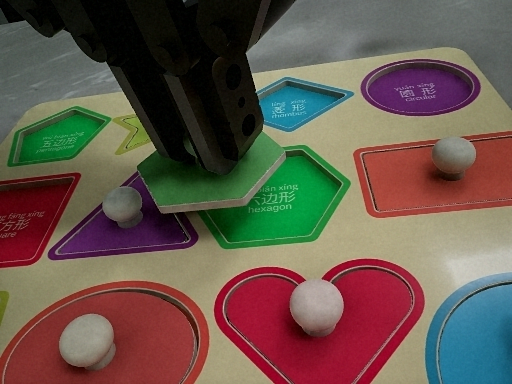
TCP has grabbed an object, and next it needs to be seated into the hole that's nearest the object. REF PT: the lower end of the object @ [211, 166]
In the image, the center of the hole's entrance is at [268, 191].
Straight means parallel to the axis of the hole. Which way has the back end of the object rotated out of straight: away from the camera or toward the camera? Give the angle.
Away from the camera, 3°

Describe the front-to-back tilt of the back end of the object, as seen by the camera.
Leaning away from the camera

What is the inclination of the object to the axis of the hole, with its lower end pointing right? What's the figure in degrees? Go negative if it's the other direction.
-1
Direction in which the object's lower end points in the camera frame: [0.15, 0.77, 0.62]
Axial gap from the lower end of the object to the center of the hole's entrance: 15 mm
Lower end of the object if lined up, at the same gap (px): [262, 158]
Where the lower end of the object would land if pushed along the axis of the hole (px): [220, 198]
